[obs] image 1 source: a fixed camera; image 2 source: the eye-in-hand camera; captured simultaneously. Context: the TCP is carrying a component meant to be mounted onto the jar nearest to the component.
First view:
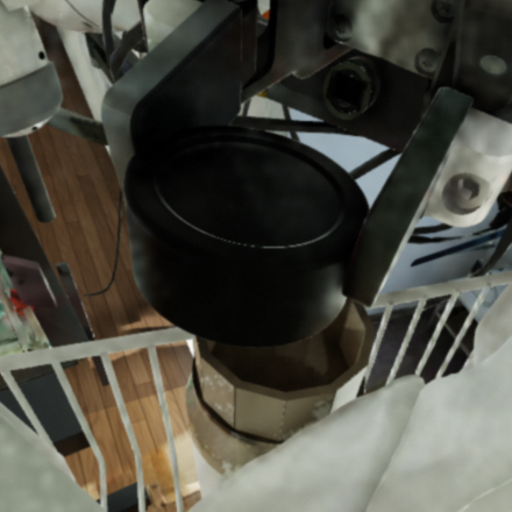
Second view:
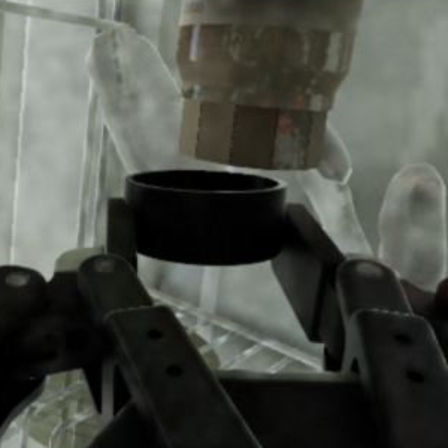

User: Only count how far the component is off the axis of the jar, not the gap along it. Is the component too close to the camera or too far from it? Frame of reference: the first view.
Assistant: Too far

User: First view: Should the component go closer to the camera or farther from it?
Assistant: Closer

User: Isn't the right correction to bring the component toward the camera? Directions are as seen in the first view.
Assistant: Yes

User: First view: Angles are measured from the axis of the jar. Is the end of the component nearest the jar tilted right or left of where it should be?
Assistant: left

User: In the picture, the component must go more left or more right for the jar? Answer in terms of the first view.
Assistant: More right

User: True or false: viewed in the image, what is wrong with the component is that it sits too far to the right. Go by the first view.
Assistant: False

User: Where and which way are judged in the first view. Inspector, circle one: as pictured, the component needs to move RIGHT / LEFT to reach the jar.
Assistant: Right

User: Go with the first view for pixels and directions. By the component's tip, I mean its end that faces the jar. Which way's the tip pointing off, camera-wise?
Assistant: Toward the camera.

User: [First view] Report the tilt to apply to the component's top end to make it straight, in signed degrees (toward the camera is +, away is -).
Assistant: +2.0°

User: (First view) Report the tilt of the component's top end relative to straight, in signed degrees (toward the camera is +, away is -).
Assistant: -2.0°
